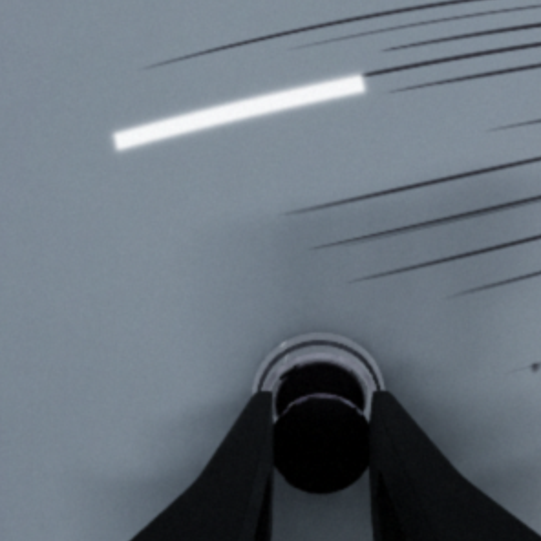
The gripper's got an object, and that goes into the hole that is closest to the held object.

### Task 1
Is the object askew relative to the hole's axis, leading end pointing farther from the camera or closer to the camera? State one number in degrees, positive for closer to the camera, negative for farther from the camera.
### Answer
-12
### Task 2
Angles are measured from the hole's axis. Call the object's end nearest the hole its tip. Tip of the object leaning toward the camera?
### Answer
No
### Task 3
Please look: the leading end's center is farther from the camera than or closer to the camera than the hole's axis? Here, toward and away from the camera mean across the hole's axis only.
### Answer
Farther
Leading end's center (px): (321, 442)
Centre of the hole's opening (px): (319, 409)
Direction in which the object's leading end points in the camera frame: [0.02, 0.10, 0.99]
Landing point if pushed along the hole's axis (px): (319, 419)
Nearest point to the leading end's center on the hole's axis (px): (321, 431)
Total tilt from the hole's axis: 12°
